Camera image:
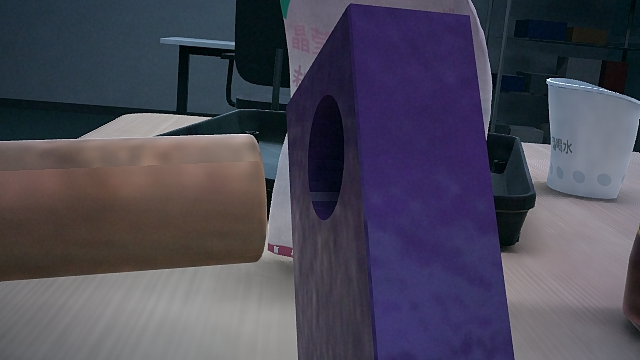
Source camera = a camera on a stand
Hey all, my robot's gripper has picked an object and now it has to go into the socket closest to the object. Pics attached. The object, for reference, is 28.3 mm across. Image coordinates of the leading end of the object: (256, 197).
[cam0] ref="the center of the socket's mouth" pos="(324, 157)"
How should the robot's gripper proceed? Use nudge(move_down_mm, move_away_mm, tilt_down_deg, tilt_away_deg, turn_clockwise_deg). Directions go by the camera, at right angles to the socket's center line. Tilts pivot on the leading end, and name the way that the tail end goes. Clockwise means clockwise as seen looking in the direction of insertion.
nudge(-9.7, 7.5, -4, -2, 0)
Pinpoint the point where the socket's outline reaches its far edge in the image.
(307, 158)
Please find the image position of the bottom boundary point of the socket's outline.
(322, 220)
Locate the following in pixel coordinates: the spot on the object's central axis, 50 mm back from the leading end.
(13, 210)
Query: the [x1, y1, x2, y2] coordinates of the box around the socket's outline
[307, 94, 344, 219]
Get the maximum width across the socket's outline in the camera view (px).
125 px
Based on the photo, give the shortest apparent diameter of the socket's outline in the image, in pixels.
36 px
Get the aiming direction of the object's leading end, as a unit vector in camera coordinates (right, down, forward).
[0.97, -0.05, 0.25]
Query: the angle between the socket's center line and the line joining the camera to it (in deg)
73 degrees
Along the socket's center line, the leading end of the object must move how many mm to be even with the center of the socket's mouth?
17.8 mm
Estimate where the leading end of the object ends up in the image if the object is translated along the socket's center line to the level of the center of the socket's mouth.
(332, 199)
